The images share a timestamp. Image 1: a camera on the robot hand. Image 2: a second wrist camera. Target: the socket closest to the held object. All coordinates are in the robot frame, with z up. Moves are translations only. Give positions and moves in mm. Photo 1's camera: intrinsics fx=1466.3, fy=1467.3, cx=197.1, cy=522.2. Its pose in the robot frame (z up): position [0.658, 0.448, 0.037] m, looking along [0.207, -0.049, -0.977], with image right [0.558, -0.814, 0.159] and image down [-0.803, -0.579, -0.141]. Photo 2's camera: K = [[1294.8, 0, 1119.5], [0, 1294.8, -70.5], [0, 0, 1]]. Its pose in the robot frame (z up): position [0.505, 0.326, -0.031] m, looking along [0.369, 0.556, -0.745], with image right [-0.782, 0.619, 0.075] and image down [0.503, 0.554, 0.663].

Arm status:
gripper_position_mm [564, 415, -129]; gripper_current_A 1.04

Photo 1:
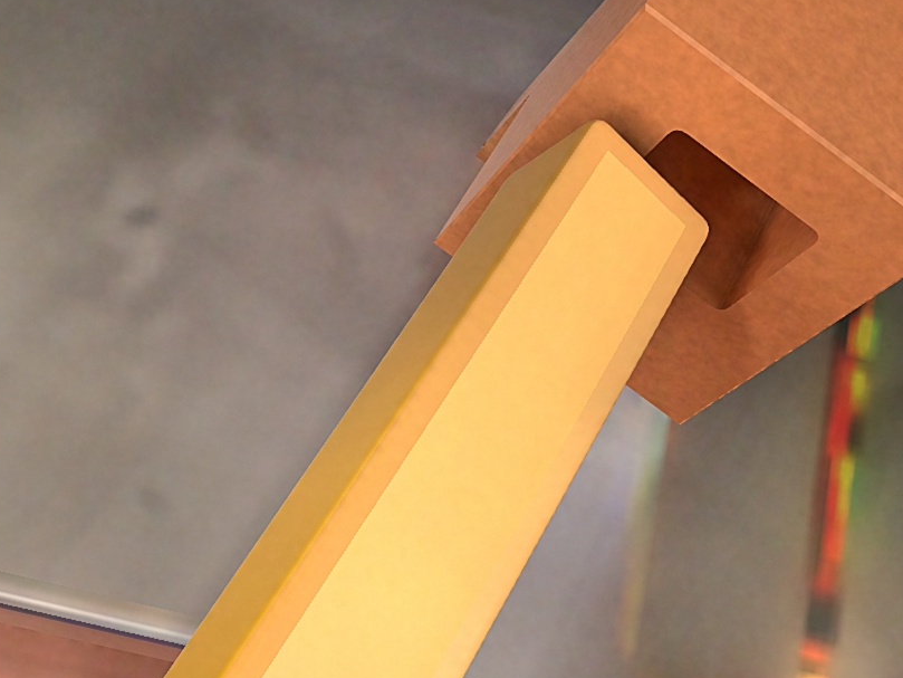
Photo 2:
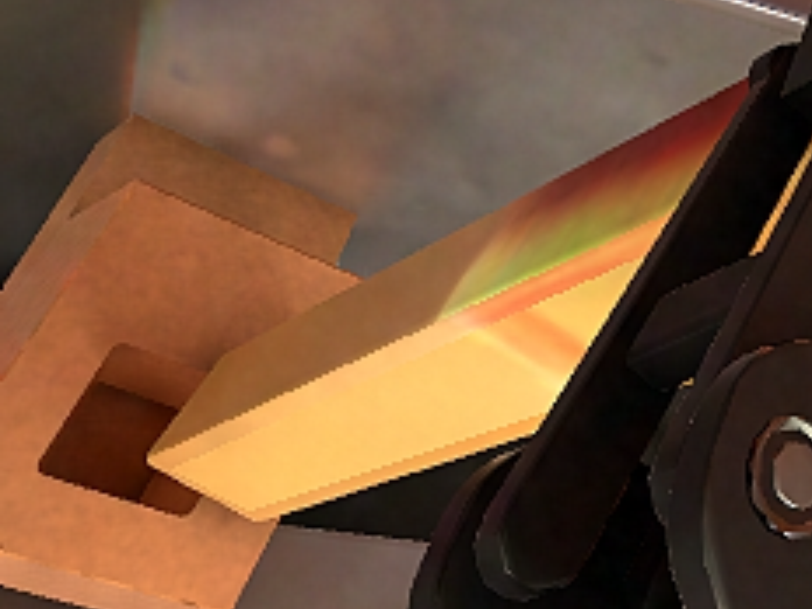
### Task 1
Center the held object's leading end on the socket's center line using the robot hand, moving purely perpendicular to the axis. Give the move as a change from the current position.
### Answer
[1, -14, 3]
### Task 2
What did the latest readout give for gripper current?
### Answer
1.04 A
